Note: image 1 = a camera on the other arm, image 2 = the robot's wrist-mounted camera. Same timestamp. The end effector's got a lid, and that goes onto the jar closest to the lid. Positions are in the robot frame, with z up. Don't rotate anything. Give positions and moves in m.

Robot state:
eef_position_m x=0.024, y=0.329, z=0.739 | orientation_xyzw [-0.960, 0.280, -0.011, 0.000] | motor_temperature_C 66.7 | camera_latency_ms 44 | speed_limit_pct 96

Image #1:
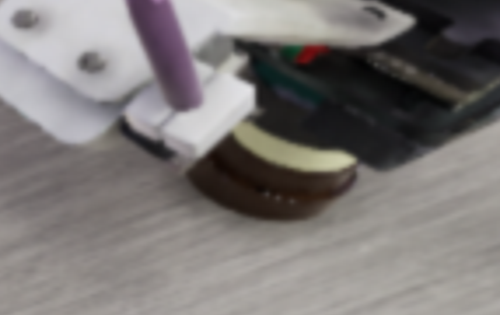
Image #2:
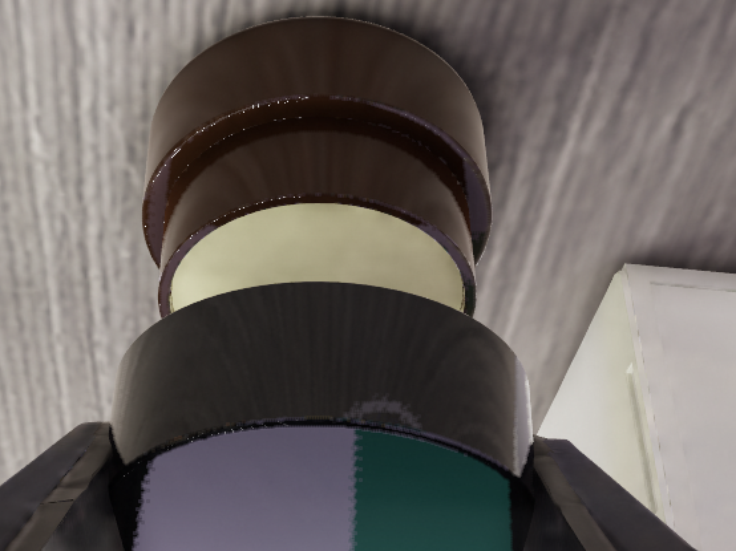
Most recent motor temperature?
66.7 C

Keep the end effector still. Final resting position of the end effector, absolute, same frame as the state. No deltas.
x=0.024, y=0.329, z=0.739

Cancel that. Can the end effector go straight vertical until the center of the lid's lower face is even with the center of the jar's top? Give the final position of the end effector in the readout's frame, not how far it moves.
x=0.024, y=0.329, z=0.717
